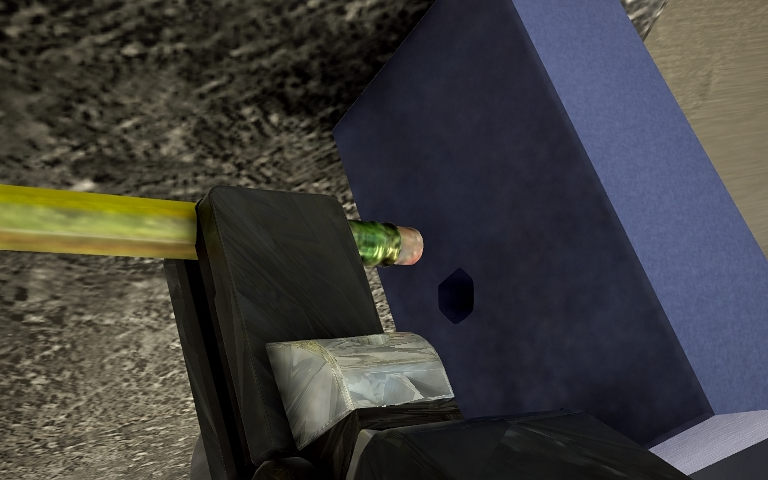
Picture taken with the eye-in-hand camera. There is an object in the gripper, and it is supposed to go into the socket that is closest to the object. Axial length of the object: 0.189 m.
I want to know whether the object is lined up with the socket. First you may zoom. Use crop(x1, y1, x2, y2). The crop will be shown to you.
crop(350, 70, 610, 330)
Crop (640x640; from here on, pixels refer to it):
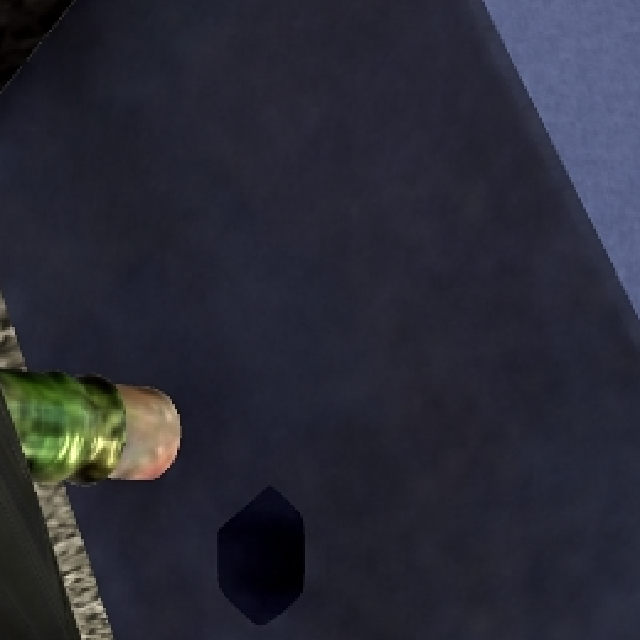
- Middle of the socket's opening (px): (259, 552)
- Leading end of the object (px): (156, 434)
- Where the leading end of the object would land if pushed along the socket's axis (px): (340, 447)
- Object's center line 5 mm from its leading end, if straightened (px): (97, 430)
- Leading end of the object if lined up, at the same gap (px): (77, 547)

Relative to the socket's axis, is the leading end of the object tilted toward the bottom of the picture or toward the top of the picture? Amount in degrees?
0°

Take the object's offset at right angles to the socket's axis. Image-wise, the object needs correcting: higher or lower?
Lower

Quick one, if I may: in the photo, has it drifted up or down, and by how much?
Up, 8.0 mm

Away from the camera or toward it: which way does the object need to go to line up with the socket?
away

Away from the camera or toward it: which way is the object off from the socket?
toward
